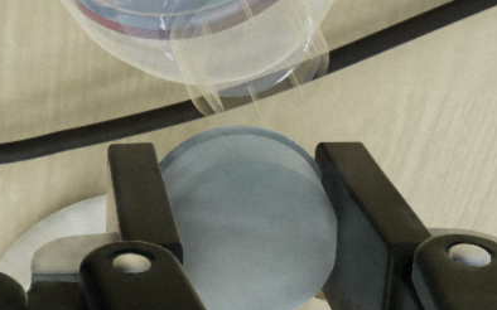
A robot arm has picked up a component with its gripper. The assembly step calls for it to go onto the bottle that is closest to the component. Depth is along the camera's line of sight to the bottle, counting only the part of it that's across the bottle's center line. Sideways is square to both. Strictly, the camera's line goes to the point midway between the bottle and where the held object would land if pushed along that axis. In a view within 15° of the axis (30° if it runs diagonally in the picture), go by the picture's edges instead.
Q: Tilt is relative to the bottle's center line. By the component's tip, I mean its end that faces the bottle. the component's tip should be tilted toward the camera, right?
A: yes

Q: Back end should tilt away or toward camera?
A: away

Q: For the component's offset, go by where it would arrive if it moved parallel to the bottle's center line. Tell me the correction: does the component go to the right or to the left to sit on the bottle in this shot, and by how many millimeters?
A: To the right, 12.0 millimeters

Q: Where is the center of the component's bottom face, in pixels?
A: [233, 212]

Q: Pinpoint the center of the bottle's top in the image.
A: [259, 73]

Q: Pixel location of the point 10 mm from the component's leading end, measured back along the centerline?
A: [245, 242]

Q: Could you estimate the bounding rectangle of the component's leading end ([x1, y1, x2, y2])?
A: [140, 124, 328, 294]

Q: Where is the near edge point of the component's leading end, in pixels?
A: [200, 132]

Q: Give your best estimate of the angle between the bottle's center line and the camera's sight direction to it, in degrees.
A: 43.3 degrees

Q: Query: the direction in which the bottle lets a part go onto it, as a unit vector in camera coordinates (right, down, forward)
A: [-0.14, -0.66, 0.74]

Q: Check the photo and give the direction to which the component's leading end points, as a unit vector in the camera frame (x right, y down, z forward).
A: [-0.02, -0.37, 0.93]

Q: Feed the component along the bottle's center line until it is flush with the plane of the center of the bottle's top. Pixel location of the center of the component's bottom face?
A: [189, 87]

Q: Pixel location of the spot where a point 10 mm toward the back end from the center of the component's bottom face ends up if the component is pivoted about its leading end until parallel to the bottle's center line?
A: [251, 260]
